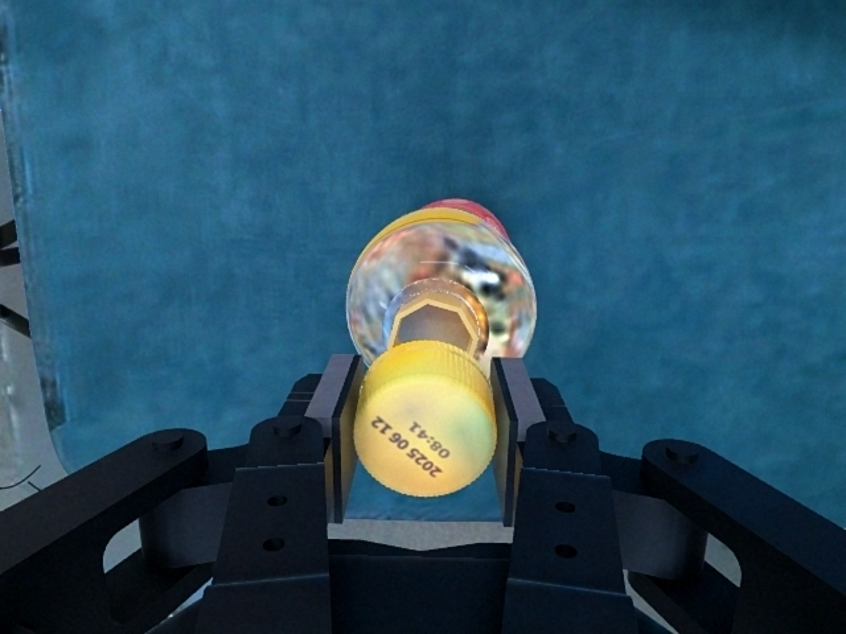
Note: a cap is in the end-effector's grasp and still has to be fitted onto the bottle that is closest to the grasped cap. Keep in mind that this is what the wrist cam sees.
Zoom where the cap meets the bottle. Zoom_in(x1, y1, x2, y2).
zoom_in(280, 250, 520, 490)
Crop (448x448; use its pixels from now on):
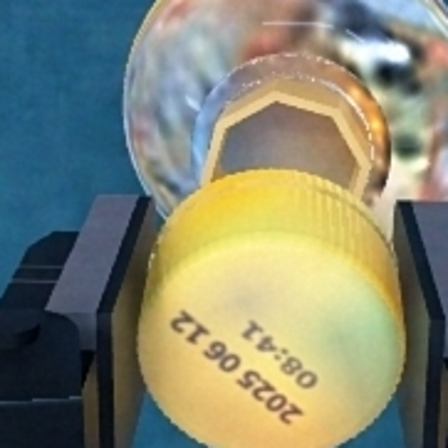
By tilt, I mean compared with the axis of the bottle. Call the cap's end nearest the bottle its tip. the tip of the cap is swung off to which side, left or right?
left
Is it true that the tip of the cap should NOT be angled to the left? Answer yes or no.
yes
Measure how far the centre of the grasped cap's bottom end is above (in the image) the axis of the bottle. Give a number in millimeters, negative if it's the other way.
-4.9
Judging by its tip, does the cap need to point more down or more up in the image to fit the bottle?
down
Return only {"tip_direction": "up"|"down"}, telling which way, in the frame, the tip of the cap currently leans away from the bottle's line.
{"tip_direction": "up"}
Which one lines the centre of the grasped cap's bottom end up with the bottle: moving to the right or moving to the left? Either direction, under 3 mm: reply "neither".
neither
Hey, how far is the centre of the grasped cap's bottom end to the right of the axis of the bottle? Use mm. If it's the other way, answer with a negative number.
0.6
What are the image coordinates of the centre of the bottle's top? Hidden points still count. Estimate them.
(285, 174)
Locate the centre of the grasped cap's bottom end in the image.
(273, 280)
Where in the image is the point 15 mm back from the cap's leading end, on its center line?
(271, 348)
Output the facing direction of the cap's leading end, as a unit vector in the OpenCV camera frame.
[0.02, -0.40, 0.92]
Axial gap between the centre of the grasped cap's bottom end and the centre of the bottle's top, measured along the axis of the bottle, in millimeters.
Unclear from nearly end-on: roughly 27 to 47 mm. A look from the side would help.
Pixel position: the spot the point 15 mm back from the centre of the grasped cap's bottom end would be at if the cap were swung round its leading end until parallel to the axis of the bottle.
(264, 324)
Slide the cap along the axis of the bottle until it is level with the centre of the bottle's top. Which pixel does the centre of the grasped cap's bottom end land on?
(288, 207)
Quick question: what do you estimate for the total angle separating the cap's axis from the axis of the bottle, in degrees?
12 degrees
